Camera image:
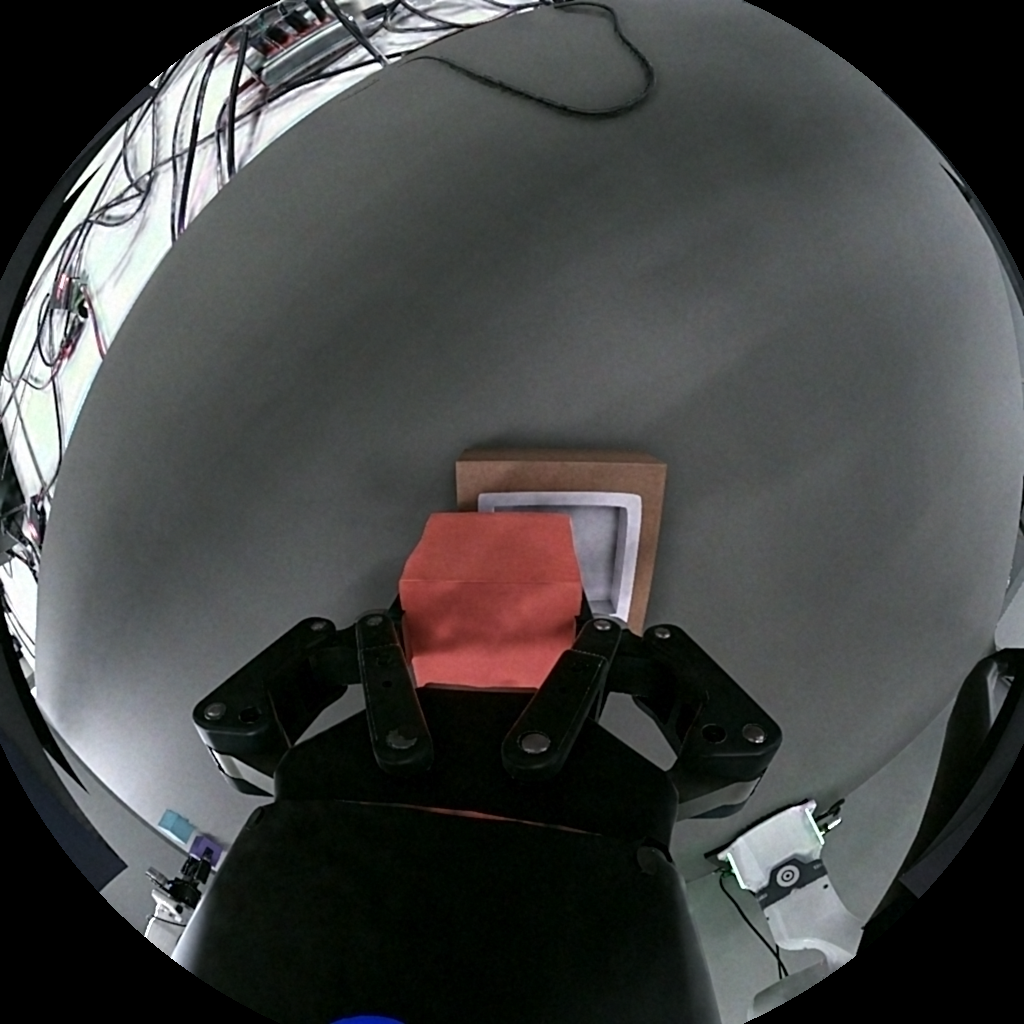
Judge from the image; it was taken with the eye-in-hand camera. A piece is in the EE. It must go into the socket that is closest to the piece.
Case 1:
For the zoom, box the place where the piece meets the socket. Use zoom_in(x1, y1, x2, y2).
zoom_in(330, 320, 760, 750)
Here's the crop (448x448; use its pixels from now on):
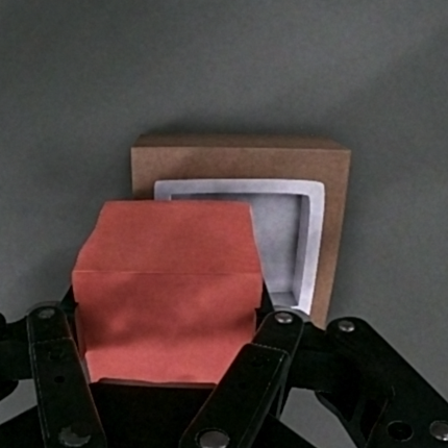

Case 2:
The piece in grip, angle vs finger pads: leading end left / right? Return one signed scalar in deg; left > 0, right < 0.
+1

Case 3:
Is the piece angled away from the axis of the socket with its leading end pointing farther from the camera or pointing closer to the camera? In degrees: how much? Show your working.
If it were straight, the piece would be seen about 27° from end-on
It's seen about 30° from end-on
Its back end leans 30 - 27 = 3° farther from the camera, so its leading end points closer to the camera
Answer: closer, 3°

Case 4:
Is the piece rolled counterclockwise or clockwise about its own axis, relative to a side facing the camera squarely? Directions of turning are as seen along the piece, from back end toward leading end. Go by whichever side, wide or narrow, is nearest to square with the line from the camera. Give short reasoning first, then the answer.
Across its leading end, its midline runs from [108, 259] to [249, 261]
Square to the camera, that would run from [108, 255] to [249, 265]
So it's rolled about 4° counterclockwise
Answer: counterclockwise
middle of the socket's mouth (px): [239, 254]
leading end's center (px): [179, 261]
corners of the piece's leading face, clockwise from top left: [103, 199], [254, 200], [245, 313], [114, 312]
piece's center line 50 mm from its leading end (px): [174, 330]
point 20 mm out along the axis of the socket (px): [244, 275]
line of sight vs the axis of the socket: 27°
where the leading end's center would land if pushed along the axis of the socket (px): [179, 255]
